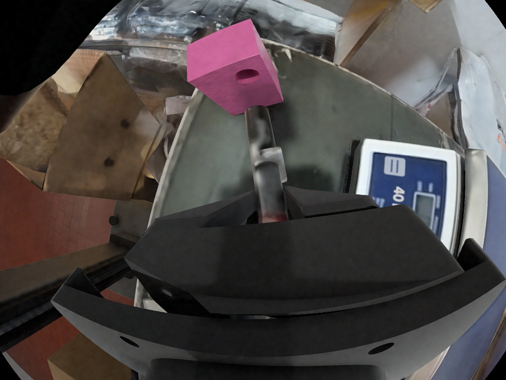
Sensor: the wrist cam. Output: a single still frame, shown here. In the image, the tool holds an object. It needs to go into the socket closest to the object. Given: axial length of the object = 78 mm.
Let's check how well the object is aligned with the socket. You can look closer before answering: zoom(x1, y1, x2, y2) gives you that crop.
zoom(140, 40, 300, 200)
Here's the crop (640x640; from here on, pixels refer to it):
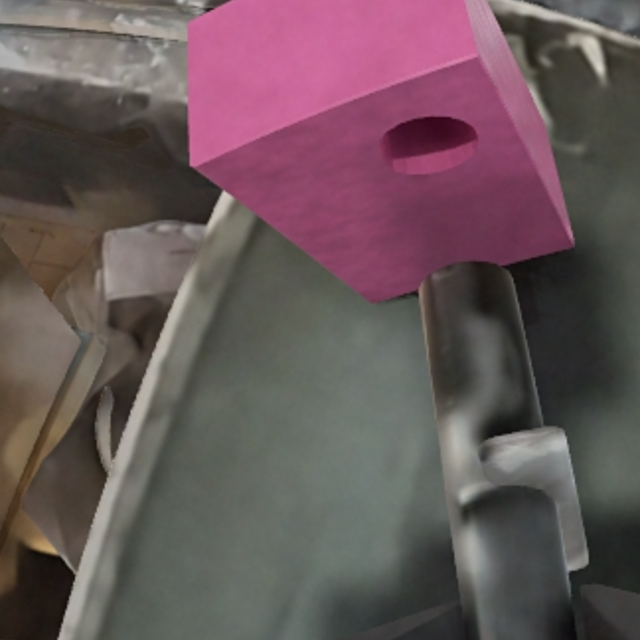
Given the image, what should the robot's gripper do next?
Tilt the object's tail end 10 degrees away from the camera, pivoting on its leading end. Shift the object 2 mm left. Then guide it straight in.
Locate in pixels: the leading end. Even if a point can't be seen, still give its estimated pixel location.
(465, 287)
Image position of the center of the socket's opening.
(427, 146)
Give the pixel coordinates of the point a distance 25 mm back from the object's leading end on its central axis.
(487, 417)
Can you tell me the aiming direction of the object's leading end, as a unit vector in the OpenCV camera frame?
[-0.13, -0.96, 0.24]
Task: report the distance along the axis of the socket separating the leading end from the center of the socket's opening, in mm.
30
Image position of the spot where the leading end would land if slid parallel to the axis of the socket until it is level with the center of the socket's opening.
(439, 145)
